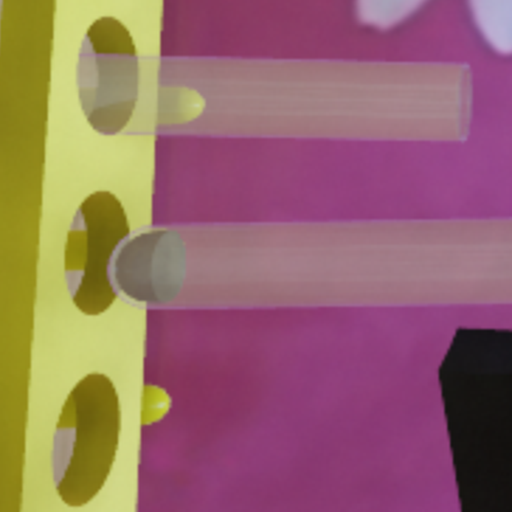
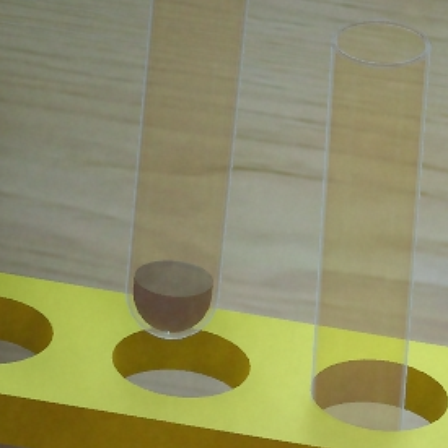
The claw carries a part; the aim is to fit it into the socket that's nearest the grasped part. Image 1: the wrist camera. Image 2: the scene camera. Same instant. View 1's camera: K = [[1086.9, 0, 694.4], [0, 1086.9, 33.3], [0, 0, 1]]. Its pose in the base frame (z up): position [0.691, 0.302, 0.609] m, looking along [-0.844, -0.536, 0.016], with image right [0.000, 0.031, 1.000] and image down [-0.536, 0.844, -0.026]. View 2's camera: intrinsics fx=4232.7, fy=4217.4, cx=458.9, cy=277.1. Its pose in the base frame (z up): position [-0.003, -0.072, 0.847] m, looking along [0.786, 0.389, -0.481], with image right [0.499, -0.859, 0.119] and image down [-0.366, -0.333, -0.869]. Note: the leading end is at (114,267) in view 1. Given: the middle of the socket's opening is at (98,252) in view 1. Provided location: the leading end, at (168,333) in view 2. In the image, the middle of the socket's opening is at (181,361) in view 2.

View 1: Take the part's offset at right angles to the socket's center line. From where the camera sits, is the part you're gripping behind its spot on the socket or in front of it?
In front

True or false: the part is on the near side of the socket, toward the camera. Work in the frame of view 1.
True

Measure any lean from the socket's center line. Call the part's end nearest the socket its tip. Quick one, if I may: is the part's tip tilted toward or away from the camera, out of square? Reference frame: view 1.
Away

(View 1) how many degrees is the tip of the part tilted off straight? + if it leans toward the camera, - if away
-2°

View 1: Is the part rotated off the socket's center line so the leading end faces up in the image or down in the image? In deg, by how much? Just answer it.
Up, 1°

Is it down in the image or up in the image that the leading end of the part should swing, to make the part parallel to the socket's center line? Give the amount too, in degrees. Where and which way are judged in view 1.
Down, 1°

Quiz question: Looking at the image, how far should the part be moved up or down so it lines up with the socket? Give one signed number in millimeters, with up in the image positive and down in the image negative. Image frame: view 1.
+3 mm
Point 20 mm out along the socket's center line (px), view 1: (209,249)
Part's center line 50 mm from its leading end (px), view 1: (390,262)
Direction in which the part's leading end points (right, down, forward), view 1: [-1.00, 0.02, 0.02]
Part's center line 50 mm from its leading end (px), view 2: (195,50)
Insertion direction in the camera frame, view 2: [-0.12, 0.87, 0.48]
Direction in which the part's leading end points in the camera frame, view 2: [-0.11, 0.89, 0.45]
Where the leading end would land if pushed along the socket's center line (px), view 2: (166,353)
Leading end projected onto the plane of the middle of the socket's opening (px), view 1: (92,267)

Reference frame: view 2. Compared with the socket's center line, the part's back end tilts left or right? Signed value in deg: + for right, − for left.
0

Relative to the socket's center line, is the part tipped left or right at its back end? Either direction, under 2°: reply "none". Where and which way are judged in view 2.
none

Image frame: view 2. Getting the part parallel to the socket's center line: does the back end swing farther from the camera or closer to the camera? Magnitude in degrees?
Closer, 2°

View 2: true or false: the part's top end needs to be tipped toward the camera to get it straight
true

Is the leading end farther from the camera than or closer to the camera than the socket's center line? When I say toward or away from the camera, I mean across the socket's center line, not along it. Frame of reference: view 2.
Farther

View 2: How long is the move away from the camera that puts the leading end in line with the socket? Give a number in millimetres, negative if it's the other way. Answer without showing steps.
-2
